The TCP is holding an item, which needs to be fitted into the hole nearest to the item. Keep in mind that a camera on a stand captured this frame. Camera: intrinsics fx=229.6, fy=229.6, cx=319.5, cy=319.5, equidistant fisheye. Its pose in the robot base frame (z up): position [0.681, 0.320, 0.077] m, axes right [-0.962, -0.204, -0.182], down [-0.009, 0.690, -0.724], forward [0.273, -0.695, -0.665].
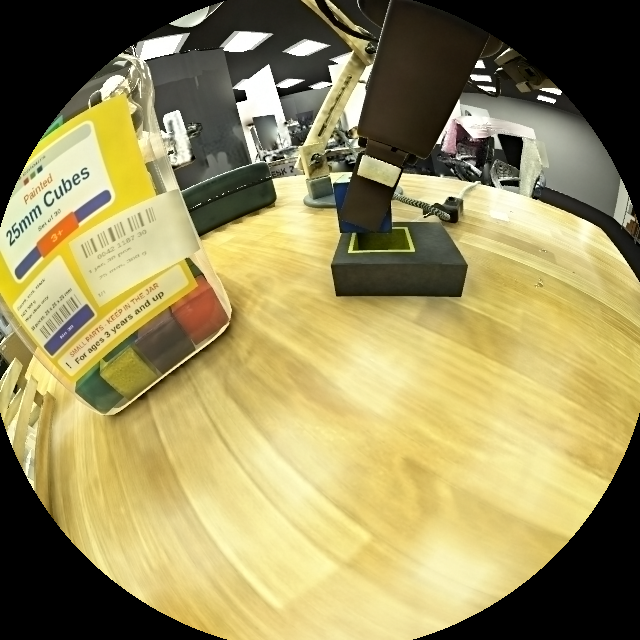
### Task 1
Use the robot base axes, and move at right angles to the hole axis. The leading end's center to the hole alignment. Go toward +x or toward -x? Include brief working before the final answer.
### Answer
Move to the right ≈ 7.1 mm, along [-1.00, -0.03, 0.00]
Move away from the viewer ≈ -5.0 mm, along [0.03, -1.00, 0.00]
x: 7.1 × -1.0 + -5.0 × 0.03 = -7.2 mm
Answer: -x
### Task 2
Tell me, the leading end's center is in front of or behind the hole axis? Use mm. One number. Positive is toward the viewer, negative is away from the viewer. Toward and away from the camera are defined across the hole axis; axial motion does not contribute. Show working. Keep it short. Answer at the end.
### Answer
Leading end at (368, 223), hole at (380, 238)
Gap along the axis ≈ 8.0 mm
Pushed straight in, it lands at (369, 235)
Its miss has a component of 3.2 px away from the viewer
Scale that way ≈ 0.63 px/mm
Offset = 3.2 / 0.63 = 5.1 mm
Answer: -5.1
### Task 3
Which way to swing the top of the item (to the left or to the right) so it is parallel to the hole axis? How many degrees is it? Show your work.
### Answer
Leading end at (368, 223)
10 mm back along its center line: (366, 208)
If it were straight, that would be at (366, 208)
The difference has a component of 0.4 px to the right
At about 1.7 px/mm, that's 0.4 / 1.7 = 0.2 mm
Its top leans asin(0.2 / 10) = 1° that way, so its leading end points to the left
Answer: 1° left
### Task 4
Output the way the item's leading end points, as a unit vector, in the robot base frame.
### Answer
[0.02, -0.02, -1.00]
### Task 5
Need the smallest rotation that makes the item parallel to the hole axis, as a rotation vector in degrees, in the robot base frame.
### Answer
[1, 1, 0]
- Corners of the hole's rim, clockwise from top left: (356, 229), (404, 228), (410, 249), (352, 250)
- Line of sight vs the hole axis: 67°
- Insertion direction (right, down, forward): [0.18, 0.72, 0.67]
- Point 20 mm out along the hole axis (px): (378, 206)
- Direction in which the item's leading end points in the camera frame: [0.17, 0.71, 0.68]
